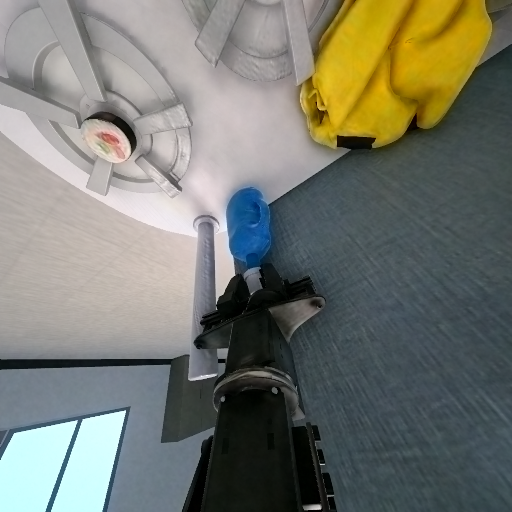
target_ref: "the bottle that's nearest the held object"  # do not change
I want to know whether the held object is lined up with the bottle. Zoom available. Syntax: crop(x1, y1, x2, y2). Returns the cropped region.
crop(210, 220, 310, 320)
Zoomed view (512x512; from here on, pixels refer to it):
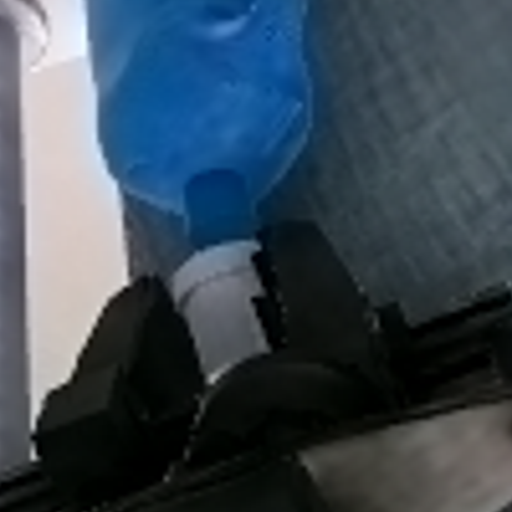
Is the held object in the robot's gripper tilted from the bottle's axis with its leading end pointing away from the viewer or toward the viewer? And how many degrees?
3 deg toward
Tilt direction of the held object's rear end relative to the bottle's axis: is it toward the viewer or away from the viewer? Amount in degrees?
3 deg away
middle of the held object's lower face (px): x=231, y=272
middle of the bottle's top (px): x=223, y=235
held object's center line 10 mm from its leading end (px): x=241, y=314
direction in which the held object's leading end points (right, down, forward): [-0.22, -0.80, 0.56]
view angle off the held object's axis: 62 deg
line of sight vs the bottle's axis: 56 deg
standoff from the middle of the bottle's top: 0.0080 m
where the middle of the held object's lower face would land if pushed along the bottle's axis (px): x=225, y=241
